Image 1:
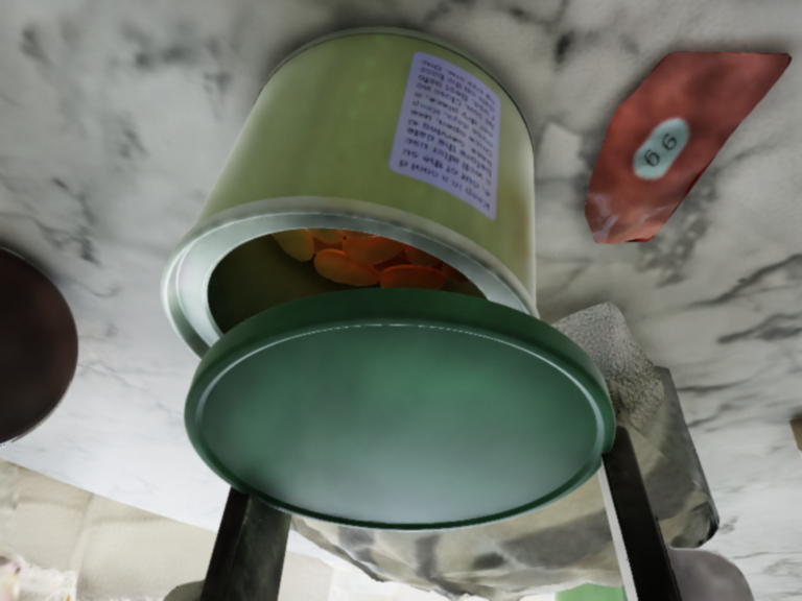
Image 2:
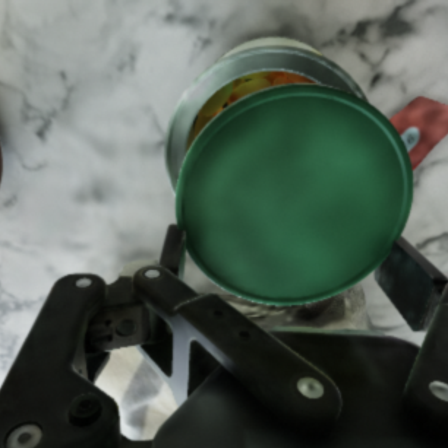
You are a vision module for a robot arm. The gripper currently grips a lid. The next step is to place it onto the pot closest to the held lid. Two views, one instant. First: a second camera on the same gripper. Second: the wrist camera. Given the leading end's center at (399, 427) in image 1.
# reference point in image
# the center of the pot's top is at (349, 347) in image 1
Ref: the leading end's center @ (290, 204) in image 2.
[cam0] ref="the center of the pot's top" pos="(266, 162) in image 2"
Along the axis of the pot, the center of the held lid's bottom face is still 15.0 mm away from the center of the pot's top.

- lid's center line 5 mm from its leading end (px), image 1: (399, 448)

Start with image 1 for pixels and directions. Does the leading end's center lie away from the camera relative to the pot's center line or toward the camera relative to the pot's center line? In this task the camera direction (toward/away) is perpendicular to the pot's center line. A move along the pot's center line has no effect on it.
away

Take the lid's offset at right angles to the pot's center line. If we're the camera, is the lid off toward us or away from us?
away from us
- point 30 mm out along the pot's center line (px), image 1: (321, 475)
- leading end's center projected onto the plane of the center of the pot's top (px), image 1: (407, 369)

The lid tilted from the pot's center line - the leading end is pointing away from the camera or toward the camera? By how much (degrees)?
away, 7 degrees

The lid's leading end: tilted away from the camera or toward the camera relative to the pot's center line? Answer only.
away
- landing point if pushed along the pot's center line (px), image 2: (288, 188)
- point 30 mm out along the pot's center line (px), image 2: (265, 193)

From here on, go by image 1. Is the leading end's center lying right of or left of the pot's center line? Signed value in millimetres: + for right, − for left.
14.4

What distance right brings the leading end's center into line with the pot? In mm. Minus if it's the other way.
-14.4
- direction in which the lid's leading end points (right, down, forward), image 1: [0.02, -0.72, 0.69]

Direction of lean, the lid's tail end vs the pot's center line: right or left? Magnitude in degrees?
right, 5 degrees
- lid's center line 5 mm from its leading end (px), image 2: (293, 210)

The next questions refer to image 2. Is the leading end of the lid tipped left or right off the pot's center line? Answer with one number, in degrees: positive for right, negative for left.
-8

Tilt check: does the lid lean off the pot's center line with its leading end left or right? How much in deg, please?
left, 8 degrees
